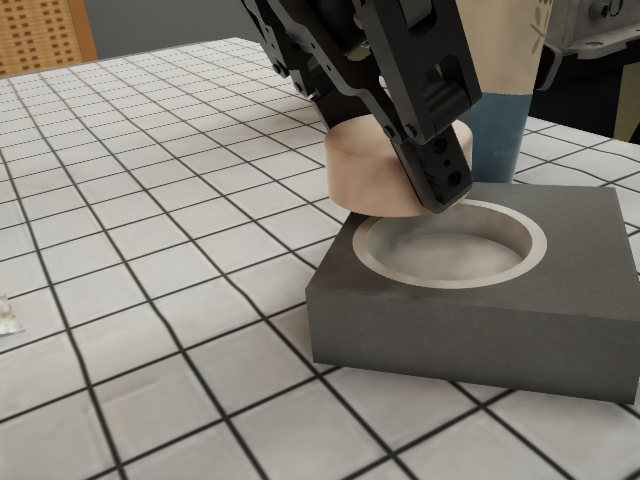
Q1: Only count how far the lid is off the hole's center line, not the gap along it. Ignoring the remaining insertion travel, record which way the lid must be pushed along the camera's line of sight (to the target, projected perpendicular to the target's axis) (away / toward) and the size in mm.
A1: Toward, 30.3 mm
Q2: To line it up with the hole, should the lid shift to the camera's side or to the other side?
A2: the camera's side
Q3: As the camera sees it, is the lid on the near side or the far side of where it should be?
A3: the far side
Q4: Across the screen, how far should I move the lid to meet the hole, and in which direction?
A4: 20.5 mm to the right
